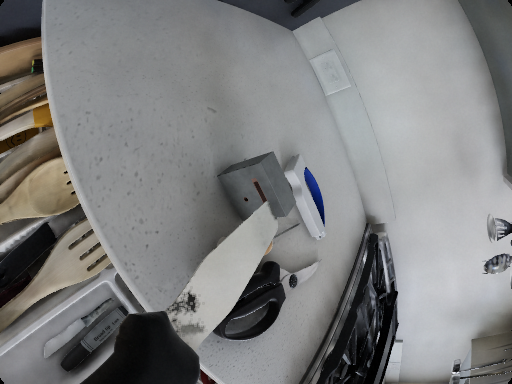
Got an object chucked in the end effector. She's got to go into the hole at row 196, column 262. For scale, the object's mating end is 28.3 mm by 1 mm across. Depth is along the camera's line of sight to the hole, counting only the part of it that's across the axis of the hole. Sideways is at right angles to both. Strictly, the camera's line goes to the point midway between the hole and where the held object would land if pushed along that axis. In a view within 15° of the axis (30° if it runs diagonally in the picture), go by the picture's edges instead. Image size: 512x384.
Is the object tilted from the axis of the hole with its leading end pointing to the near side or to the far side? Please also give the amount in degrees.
24° to the far side
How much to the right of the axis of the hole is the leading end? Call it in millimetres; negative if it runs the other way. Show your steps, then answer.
Leading end at (274, 211), hole at (262, 196)
Gap along the axis ≈ 7.8 mm
Pushed straight in, it lands at (277, 207)
Its miss has a component of 18.6 px right
Scale that way ≈ 1.06 px/mm
Offset = 18.6 / 1.06 = 17.5 mm
Answer: 17.5
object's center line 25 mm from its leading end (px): (267, 221)
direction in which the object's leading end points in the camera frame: [0.29, -0.22, 0.93]
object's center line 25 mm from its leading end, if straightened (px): (261, 229)
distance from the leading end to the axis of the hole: 17.6 mm
